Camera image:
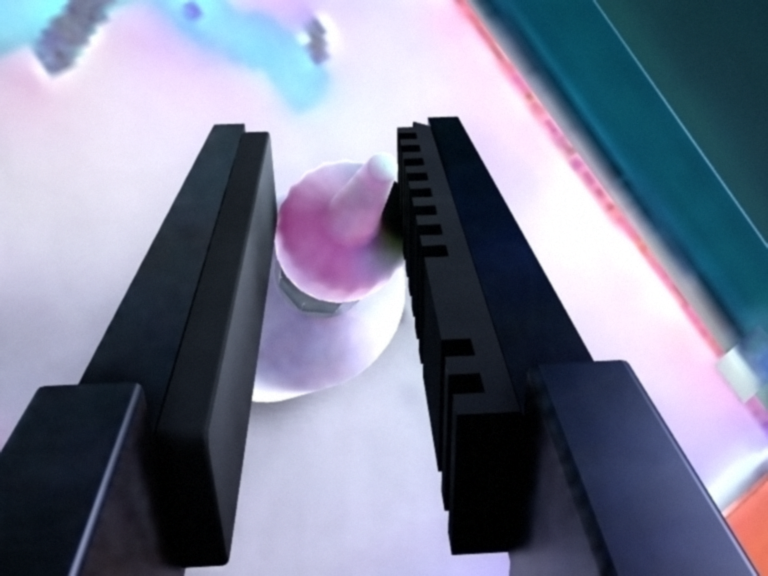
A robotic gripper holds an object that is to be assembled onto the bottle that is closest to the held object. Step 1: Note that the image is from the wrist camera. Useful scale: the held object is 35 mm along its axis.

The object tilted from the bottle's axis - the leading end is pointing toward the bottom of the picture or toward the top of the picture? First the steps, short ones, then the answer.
Leading end at (337, 240)
30 mm back along its center line: (370, 179)
If it were straight, that would be at (374, 161)
The difference has a component of 17.8 px toward the bottom of the picture
At about 10.11 px/mm, that's 17.8 / 10.11 = 1.8 mm
Its upper end leans asin(1.8 / 30) = 3° that way, so its leading end points toward the top of the picture
Final answer: up
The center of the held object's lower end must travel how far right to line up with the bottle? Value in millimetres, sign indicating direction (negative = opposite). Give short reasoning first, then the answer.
Leading end at (337, 240), bottle at (323, 264)
Gap along the axis ≈ 10.1 mm
Pushed straight on, it lands at (328, 258)
Its miss has a component of 4.7 px right
Scale that way ≈ 7.0 px/mm
Offset = 4.7 / 7.0 = 0.7 mm
Final answer: -0.7
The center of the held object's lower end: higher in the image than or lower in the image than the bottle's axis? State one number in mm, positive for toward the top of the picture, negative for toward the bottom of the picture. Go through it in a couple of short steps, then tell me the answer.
Leading end at (337, 240), bottle at (323, 264)
Gap along the axis ≈ 10.1 mm
Pushed straight on, it lands at (328, 258)
Its miss has a component of 6.1 px toward the top of the picture
Scale that way ≈ 6.83 px/mm
Offset = 6.1 / 6.83 = 0.9 mm
Final answer: +0.9
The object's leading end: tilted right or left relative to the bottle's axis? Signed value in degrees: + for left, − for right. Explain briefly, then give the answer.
Leading end at (337, 240)
30 mm back along its center line: (370, 179)
If it were straight, that would be at (374, 161)
The difference has a component of 4.8 px left
At about 10.49 px/mm, that's 4.8 / 10.49 = 0.5 mm
Its upper end leans asin(0.5 / 30) = 1° that way, so its leading end points right
Final answer: -1
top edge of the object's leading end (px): (338, 178)
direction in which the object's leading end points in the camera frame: [-0.16, 0.13, 0.98]
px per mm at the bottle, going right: 7.0
